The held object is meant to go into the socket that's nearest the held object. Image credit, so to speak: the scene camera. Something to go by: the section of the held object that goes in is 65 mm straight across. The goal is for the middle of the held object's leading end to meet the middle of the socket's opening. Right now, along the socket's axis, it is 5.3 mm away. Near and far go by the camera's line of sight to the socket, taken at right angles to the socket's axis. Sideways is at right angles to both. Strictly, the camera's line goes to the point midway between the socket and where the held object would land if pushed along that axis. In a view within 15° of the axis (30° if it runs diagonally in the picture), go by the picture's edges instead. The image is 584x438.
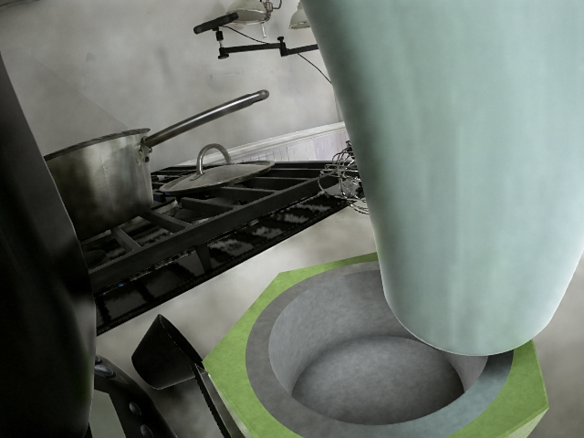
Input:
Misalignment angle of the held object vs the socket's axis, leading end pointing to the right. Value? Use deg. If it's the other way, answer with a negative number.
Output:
0

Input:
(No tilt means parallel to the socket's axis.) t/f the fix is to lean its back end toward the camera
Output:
false

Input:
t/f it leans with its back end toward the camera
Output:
true

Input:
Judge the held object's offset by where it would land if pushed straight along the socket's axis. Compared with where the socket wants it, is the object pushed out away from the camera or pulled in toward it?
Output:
Pushed out
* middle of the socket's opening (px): (379, 326)
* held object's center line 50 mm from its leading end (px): (480, 128)
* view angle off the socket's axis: 48°
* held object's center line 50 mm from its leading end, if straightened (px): (478, 126)
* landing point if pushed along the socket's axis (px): (468, 302)
